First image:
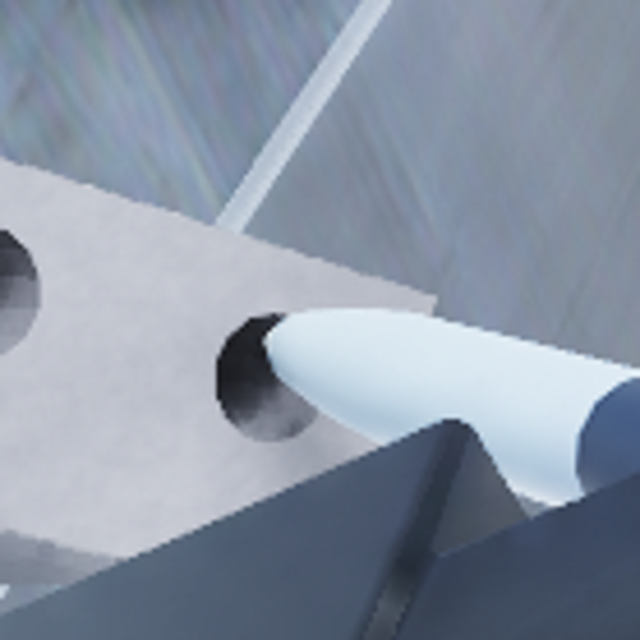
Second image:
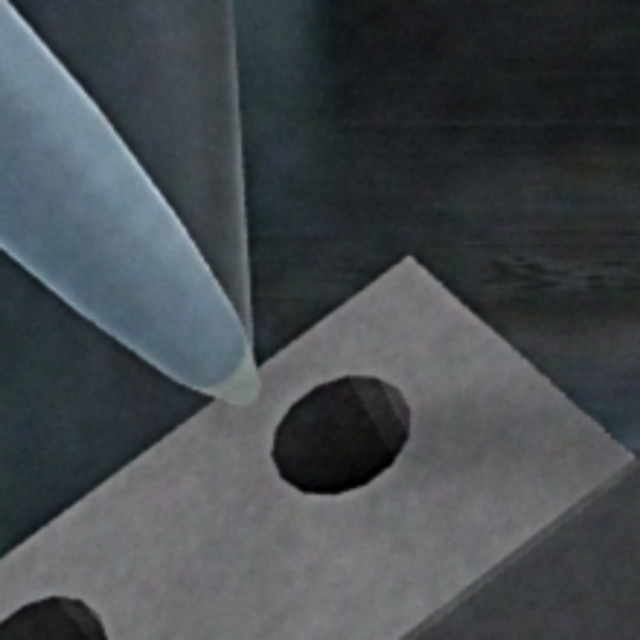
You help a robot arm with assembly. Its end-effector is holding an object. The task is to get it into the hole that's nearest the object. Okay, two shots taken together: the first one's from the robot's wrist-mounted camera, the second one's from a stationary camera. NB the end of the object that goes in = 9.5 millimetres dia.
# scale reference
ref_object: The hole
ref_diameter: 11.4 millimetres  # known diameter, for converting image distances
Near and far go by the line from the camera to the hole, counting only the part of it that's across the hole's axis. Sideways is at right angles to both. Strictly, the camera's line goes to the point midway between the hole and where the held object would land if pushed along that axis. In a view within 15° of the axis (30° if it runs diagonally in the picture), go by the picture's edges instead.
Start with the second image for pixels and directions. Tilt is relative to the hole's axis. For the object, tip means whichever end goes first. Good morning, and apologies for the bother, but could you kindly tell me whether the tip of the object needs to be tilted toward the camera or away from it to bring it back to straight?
Toward
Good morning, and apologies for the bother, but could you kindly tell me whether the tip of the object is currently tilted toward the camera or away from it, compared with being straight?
Away
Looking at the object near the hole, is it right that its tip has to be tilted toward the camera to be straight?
Yes
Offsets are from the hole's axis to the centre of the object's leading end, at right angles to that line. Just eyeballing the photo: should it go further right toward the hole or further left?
It should go further right.
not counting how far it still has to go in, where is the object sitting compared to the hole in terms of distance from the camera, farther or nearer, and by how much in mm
farther, 2 mm
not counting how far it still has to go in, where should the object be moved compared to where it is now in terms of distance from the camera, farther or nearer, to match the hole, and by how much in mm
nearer, 2 mm
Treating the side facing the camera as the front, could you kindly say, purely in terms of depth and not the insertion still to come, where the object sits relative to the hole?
Behind it
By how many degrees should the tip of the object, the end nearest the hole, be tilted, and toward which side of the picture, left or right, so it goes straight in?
7° to the left
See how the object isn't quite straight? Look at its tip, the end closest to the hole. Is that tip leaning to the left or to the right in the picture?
Right
